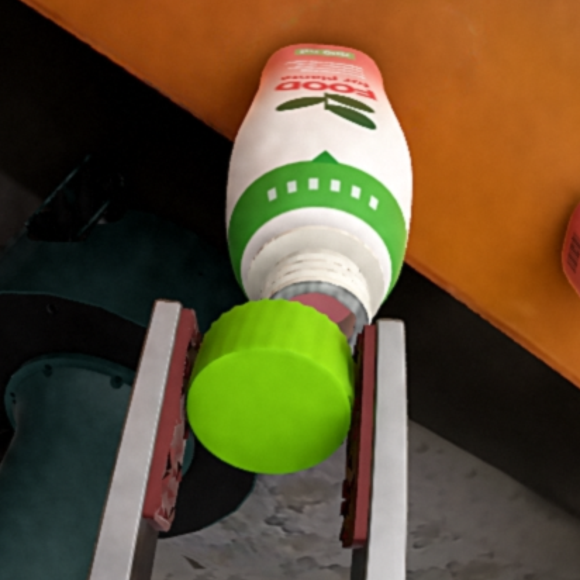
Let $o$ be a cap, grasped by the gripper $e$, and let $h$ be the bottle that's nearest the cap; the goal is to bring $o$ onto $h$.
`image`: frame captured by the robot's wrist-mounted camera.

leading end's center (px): x=275, y=366
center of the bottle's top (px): x=313, y=326
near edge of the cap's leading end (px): x=280, y=298
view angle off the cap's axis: 35 degrees
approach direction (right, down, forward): [0.12, -0.44, 0.89]
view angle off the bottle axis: 38 degrees
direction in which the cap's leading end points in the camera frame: [0.13, -0.32, 0.94]
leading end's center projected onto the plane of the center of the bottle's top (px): x=281, y=315
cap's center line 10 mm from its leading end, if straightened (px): x=271, y=401
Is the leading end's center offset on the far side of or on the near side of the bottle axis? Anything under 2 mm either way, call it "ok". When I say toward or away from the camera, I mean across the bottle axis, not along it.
near side
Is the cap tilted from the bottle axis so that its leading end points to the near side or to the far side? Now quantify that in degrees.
8 degrees to the far side
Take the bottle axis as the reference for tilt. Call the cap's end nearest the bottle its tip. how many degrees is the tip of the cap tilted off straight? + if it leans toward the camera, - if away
-8°
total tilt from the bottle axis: 8 degrees
